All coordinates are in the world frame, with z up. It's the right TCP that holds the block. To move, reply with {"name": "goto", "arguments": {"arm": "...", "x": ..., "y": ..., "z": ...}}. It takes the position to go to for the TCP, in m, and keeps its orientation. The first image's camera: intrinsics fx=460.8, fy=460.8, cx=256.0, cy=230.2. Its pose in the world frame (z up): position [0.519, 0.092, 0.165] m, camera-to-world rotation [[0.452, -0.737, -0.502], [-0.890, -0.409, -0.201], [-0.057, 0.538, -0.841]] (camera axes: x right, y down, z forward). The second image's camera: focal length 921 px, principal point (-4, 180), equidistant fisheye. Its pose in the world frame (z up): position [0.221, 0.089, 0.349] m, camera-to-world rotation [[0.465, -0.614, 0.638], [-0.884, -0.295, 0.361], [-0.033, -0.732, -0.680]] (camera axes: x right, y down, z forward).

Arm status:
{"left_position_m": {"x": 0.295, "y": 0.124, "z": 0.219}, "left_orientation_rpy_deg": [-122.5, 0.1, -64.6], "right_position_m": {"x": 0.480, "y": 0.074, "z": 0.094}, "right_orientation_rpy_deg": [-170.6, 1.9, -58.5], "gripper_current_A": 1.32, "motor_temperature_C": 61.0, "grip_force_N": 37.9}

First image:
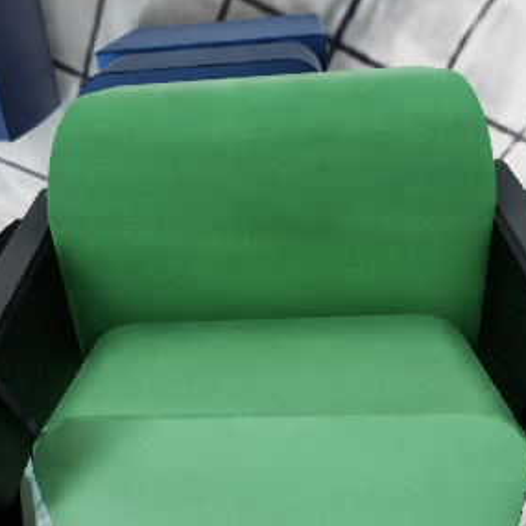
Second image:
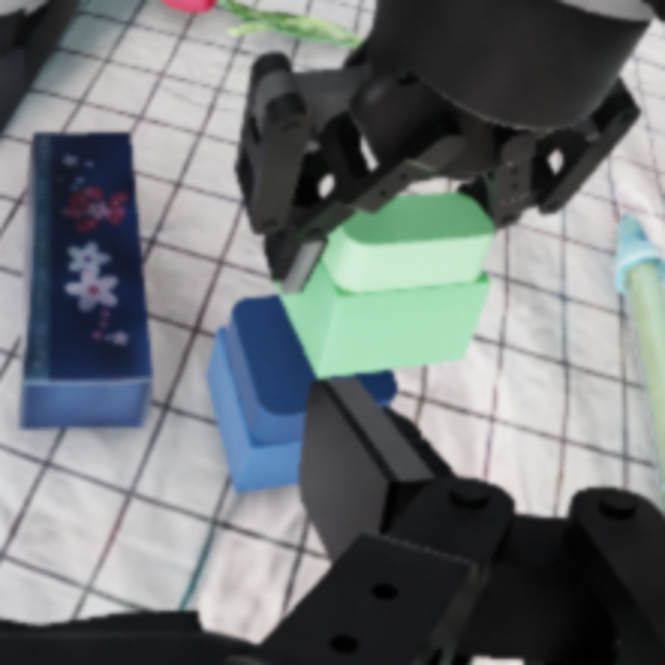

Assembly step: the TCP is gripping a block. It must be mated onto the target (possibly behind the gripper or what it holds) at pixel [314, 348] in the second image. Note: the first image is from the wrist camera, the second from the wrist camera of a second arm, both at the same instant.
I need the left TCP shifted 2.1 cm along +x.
{"name": "goto", "arguments": {"arm": "left", "x": 0.316, "y": 0.124, "z": 0.219}}
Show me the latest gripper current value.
1.32 A
